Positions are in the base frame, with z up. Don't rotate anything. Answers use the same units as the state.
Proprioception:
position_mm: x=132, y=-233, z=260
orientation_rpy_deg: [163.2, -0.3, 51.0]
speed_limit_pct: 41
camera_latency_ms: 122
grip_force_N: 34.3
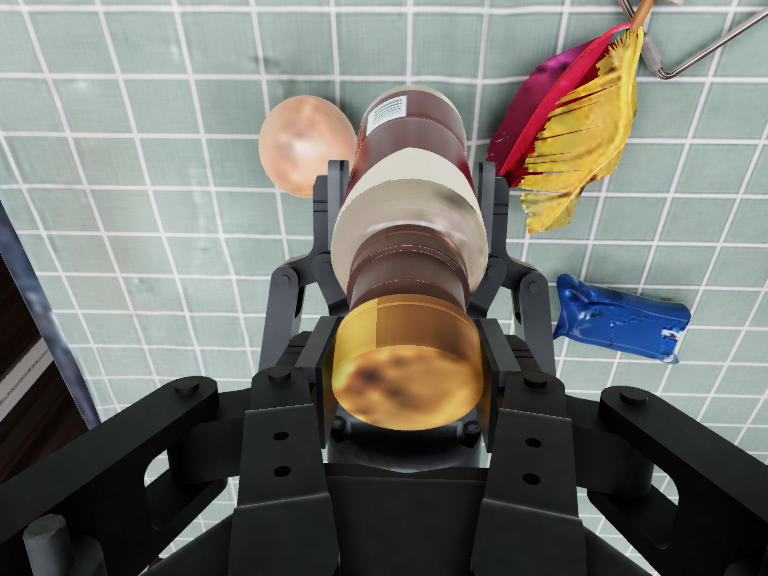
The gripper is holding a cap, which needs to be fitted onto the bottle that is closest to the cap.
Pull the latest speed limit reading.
41%
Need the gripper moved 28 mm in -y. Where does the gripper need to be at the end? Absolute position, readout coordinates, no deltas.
x=132, y=-261, z=260
